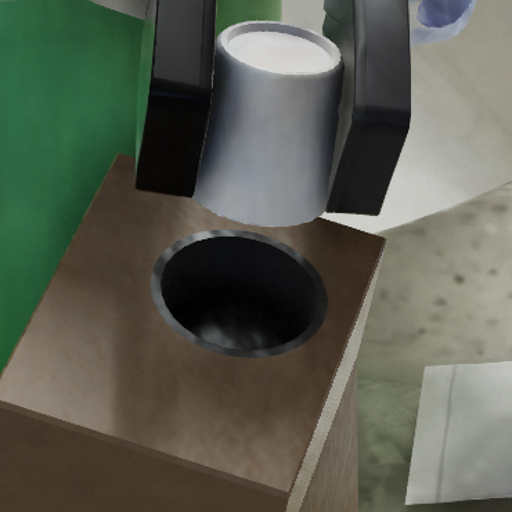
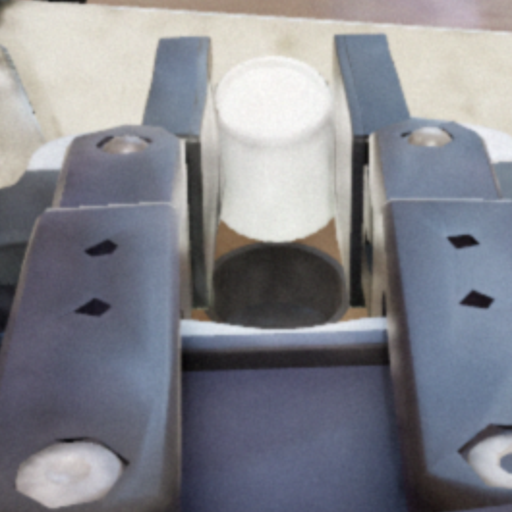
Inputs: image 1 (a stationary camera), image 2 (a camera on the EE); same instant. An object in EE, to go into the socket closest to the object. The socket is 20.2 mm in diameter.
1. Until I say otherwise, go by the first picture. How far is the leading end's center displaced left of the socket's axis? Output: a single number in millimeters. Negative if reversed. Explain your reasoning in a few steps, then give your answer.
Leading end at [256, 191], socket at [239, 291]
Gap along the axis ≈ 18.1 mm
Pushed straight in, it lands at [237, 292]
Its miss has a component of 2.5 px left
Scale that way ≈ 7.87 px/mm
Offset = 2.5 / 7.87 = 0.3 mm
Final answer: 0.3

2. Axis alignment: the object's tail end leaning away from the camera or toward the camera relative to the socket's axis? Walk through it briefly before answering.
Leading end at [256, 191]
10 mm back along its center line: [268, 118]
If it were straight, that would be at [268, 131]
The difference has a component of 14.5 px away from the camera
At about 5.63 px/mm, that's 14.5 / 5.63 = 2.6 mm
Its tail end leans asin(2.6 / 10) = 15° that way, so its leading end points toward the camera
Final answer: away

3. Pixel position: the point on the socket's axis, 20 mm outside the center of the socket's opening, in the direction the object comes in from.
[261, 179]

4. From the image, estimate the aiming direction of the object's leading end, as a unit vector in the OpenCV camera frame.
[-0.19, 0.82, 0.54]

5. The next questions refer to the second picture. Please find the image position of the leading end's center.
[276, 191]

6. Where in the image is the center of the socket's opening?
[275, 289]

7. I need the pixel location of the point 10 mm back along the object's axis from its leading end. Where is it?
[274, 145]

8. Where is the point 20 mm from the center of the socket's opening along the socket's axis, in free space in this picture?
[273, 181]

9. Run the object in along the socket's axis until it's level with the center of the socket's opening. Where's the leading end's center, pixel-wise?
[278, 288]
